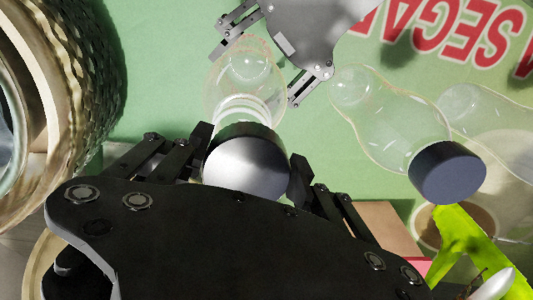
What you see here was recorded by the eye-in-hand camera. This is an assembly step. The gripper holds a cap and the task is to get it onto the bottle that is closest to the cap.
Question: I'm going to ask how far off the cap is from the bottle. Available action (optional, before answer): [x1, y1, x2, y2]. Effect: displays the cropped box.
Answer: [190, 70, 320, 200]
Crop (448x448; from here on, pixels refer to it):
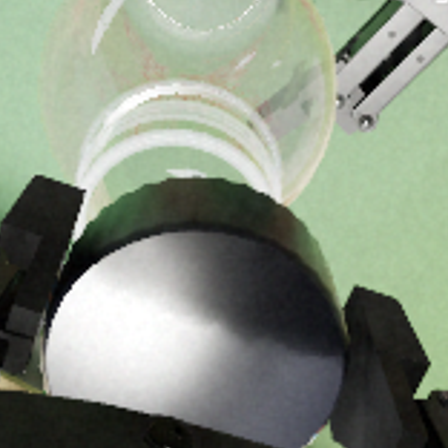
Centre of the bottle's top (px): (175, 230)
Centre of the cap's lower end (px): (197, 306)
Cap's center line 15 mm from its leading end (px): (196, 357)
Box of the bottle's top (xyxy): [70, 132, 279, 318]
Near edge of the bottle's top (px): (182, 132)
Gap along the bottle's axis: 16.5 mm
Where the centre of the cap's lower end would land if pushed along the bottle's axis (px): (200, 252)
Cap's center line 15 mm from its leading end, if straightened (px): (194, 366)

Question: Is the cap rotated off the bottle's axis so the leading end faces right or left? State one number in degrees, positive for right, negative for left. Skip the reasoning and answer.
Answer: -1

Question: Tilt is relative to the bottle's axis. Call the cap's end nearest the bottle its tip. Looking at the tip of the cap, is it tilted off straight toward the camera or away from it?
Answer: Away

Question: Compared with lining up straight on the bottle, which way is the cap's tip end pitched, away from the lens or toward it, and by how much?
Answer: Away from the lens, 5°

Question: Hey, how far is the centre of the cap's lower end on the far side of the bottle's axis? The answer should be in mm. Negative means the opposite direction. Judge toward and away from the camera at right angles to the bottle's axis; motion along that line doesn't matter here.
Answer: 3.6

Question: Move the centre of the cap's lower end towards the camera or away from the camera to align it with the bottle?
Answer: Towards

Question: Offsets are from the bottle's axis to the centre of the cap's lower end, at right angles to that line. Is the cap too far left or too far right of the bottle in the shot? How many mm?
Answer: Right, 4.2 mm
